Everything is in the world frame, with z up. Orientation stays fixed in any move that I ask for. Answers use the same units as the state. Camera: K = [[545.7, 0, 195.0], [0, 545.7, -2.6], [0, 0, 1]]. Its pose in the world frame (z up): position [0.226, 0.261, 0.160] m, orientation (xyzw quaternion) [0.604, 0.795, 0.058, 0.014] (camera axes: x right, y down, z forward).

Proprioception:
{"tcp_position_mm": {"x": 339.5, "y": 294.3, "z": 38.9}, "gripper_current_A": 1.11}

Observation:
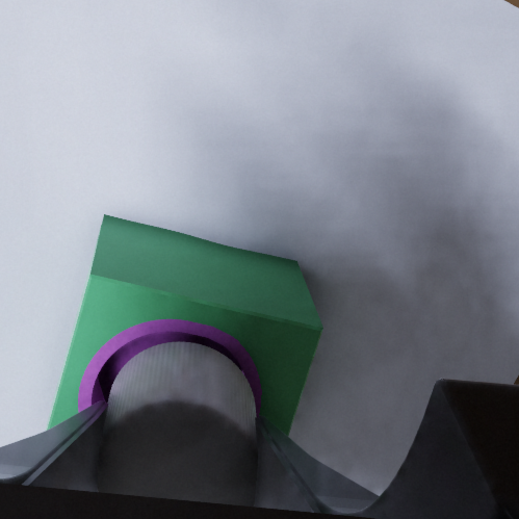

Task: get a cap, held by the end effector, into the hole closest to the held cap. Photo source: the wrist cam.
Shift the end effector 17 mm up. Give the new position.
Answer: {"x": 339.5, "y": 294.3, "z": 55.9}

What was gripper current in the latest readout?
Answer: 1.11 A

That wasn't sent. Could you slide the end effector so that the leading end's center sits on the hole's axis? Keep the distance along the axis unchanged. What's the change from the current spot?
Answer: {"x": 0.6, "y": -3.6, "z": 0.0}
